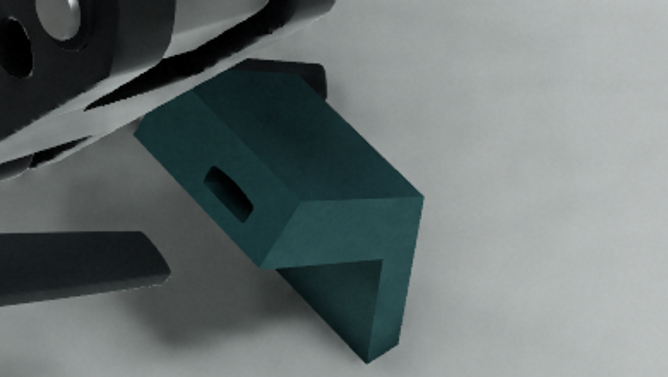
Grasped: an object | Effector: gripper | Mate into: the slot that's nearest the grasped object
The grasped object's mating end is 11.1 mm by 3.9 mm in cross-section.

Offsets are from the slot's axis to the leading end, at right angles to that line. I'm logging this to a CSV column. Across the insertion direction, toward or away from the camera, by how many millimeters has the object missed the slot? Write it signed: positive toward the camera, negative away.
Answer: 1.0
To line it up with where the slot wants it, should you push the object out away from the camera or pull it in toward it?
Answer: Push out
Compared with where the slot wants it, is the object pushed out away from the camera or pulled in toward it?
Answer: Pulled in
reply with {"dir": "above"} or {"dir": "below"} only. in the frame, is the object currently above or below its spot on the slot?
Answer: {"dir": "below"}
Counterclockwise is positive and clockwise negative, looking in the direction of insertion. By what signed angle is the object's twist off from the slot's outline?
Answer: -6.1°
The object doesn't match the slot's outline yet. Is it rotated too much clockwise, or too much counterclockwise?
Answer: It's rotated too much clockwise.
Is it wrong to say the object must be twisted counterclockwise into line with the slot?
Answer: No
